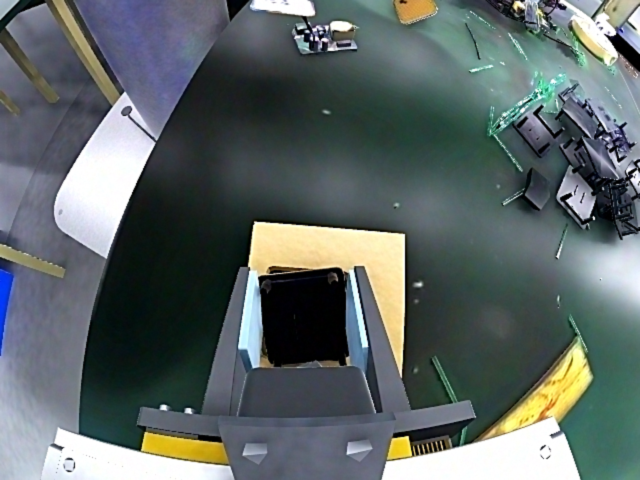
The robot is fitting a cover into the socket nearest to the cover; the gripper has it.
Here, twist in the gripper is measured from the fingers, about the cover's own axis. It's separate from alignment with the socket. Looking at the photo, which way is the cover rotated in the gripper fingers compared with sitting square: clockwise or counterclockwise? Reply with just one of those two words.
counterclockwise
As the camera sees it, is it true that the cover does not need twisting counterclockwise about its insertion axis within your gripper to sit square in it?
Yes
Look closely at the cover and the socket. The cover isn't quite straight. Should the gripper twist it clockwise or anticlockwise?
clockwise
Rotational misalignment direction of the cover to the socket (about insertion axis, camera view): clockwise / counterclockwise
counterclockwise
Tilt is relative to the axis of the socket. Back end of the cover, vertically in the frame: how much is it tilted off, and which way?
21°, down
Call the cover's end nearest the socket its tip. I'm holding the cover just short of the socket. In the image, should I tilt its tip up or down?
Down
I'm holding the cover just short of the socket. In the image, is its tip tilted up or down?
Up
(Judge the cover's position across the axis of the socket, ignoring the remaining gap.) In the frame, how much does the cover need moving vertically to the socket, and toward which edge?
1.8 mm, toward the top edge
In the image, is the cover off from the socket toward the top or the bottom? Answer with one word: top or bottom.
bottom
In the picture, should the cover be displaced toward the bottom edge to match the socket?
No
